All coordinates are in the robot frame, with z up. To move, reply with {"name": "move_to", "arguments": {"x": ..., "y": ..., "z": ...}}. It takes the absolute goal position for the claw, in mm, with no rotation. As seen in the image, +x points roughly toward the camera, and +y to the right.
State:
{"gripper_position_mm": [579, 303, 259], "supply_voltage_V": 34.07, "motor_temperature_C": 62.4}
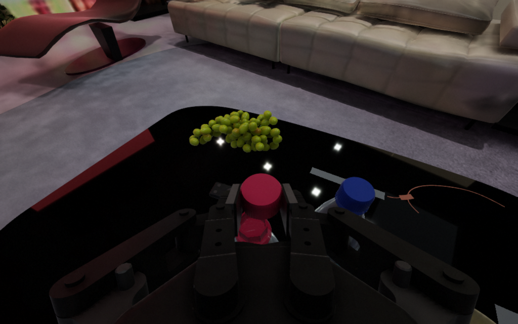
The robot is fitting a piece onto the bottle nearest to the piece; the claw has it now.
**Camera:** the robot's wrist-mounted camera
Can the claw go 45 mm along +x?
{"name": "move_to", "arguments": {"x": 624, "y": 303, "z": 259}}
